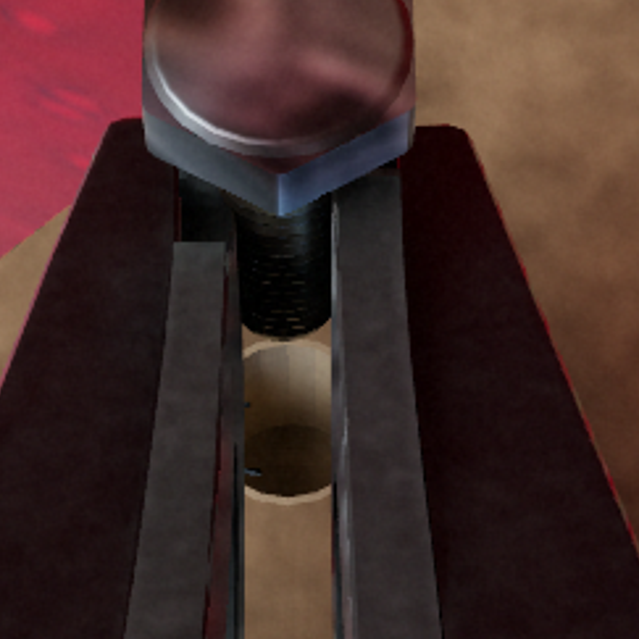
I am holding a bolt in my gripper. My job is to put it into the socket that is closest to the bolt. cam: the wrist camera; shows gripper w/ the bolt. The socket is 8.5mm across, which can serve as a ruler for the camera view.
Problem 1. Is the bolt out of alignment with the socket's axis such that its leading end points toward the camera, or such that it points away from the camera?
Toward
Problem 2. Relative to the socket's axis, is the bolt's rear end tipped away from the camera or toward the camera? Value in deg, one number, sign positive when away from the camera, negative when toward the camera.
4
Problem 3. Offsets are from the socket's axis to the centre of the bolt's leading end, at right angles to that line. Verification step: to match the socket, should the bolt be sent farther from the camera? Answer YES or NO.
YES
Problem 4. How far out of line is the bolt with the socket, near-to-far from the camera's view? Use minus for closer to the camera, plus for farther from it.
-2.5 mm
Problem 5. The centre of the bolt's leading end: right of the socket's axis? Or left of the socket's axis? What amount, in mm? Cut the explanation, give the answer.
Right, 0.1 mm
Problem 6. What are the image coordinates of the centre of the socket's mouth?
(287, 419)
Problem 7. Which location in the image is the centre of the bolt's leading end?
(283, 298)
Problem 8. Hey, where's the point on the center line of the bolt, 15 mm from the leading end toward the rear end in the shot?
(279, 114)
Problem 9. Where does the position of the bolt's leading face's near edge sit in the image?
(286, 352)
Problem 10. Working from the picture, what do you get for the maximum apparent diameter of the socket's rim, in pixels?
163 px
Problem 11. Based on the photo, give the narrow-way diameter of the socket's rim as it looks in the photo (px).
150 px
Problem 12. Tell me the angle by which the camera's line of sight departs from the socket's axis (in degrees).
20 degrees
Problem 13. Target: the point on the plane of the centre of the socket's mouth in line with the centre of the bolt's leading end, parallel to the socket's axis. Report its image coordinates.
(291, 465)
